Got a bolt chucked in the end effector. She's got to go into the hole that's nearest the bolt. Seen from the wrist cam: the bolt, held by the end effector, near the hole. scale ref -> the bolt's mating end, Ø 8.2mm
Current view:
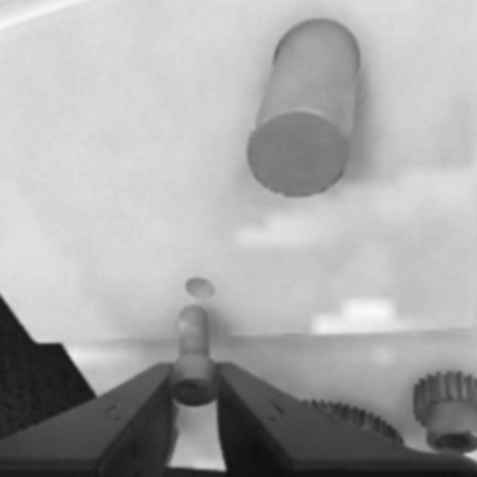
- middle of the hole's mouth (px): (199, 289)
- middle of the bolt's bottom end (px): (193, 314)
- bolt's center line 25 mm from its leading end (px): (194, 383)
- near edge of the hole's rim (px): (203, 279)
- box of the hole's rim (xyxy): [185, 278, 214, 299]
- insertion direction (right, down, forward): [0.26, -0.72, 0.64]
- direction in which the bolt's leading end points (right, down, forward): [0.02, -0.73, 0.69]
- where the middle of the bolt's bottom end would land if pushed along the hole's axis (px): (200, 293)
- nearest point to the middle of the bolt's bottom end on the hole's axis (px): (192, 309)
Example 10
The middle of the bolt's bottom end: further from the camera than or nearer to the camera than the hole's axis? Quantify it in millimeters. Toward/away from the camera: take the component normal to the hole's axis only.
further, 2.0 mm
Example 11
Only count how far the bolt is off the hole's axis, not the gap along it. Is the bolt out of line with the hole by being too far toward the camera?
No
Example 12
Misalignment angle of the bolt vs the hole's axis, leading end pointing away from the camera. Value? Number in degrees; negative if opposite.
4
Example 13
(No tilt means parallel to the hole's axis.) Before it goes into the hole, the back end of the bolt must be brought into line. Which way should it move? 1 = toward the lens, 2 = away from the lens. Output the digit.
2
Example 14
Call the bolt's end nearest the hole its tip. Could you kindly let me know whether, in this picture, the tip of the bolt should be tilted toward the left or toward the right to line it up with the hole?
The tip should be tilted toward the right.
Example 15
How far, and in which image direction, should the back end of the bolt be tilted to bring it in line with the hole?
14° to the left
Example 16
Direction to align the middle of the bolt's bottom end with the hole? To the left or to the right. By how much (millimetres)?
left, 0.6 mm
